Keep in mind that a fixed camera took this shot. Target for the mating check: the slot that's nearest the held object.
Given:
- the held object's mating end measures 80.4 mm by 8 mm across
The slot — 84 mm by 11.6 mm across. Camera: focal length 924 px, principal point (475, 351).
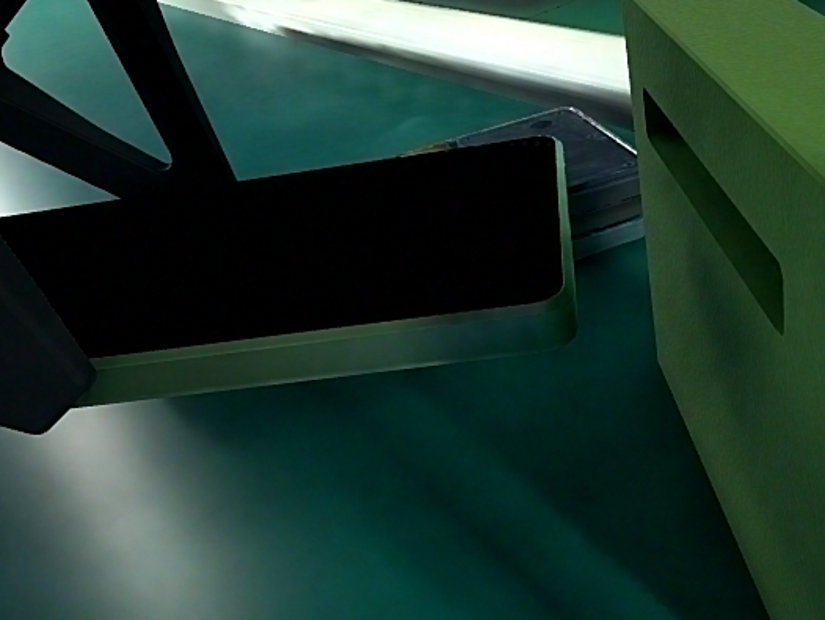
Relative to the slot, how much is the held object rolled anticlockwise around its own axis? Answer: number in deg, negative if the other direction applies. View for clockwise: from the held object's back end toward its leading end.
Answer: 4
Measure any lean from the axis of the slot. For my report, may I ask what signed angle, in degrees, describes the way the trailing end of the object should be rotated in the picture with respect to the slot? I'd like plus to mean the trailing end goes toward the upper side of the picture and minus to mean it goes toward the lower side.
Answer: -3°
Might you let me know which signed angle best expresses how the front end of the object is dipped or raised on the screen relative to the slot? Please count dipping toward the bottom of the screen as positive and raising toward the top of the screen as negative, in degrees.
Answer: +3°
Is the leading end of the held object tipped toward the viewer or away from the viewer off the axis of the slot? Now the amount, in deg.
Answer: 6° toward
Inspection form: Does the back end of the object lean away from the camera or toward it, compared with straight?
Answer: The back end leans 6° away from the camera.
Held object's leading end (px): (569, 217)
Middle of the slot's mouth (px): (698, 187)
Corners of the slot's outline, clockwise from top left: (642, 84), (783, 267), (784, 341), (647, 138)
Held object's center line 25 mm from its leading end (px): (429, 237)
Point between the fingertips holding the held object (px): (163, 290)
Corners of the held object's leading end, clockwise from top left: (561, 133), (565, 168), (581, 343), (575, 294)
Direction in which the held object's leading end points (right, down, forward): [0.98, -0.12, -0.13]
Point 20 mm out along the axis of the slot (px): (584, 210)
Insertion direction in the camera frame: [0.98, -0.20, -0.04]
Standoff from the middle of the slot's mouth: 23 mm
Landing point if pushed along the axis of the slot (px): (698, 191)
